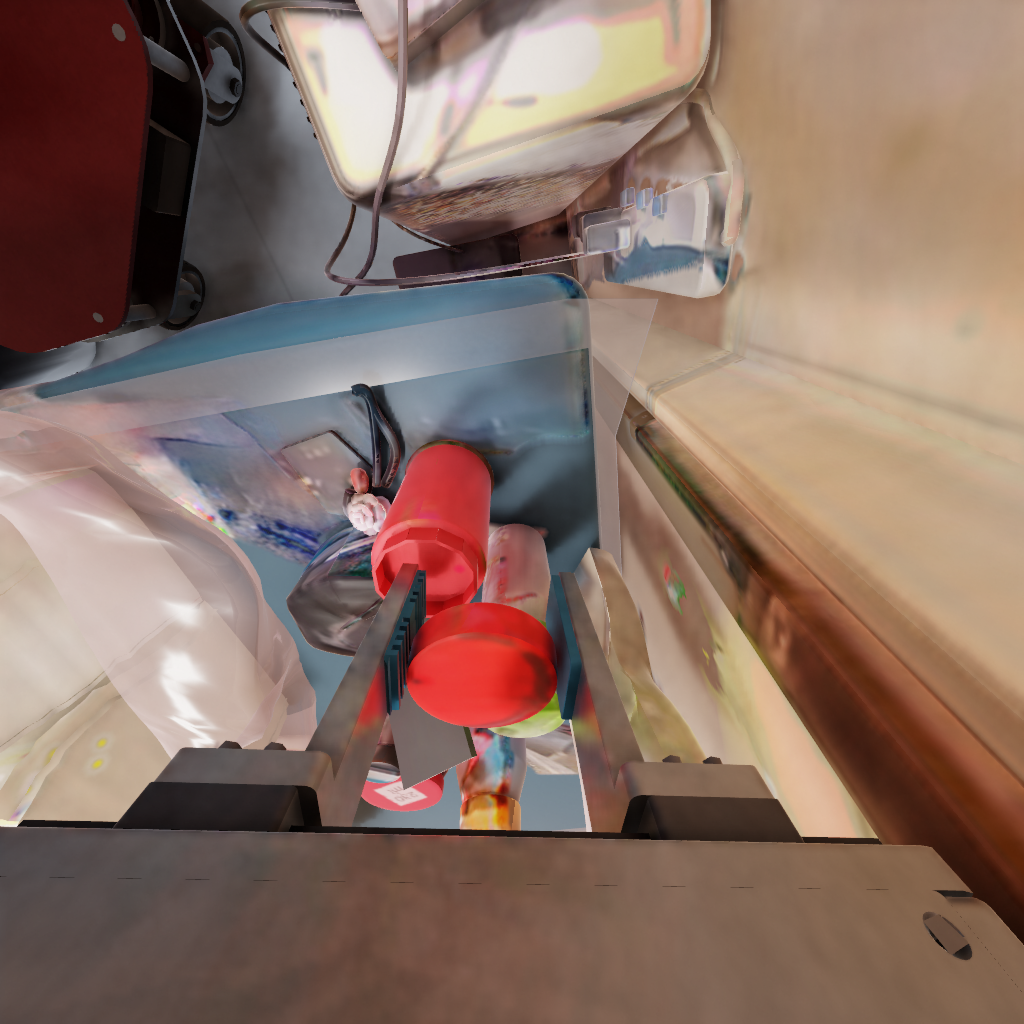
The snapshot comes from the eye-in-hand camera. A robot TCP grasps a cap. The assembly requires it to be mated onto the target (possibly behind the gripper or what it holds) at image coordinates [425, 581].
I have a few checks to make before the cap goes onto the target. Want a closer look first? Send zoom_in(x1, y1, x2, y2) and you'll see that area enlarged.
zoom_in(360, 430, 690, 760)
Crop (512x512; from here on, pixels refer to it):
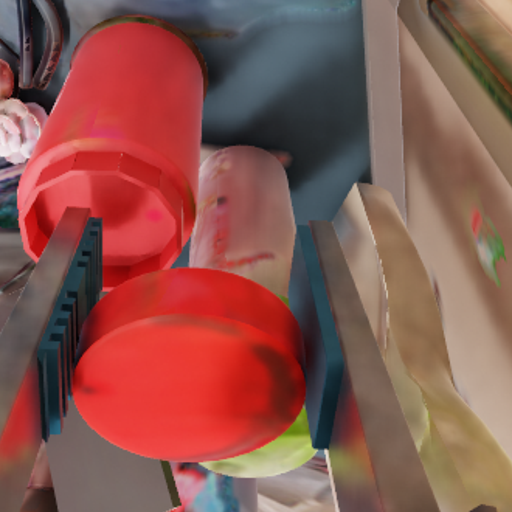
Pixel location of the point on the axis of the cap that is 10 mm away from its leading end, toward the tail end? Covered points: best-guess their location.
[190, 388]
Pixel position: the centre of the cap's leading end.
[192, 347]
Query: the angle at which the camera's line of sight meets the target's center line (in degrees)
43
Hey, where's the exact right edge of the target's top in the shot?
[182, 244]
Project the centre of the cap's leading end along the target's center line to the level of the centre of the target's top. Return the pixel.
[197, 246]
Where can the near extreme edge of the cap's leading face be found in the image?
[209, 265]
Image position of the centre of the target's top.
[101, 234]
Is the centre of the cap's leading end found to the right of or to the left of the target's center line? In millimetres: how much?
24 mm right
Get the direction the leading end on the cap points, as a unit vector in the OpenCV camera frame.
[-0.01, -0.51, 0.86]
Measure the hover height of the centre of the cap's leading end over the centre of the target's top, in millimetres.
31
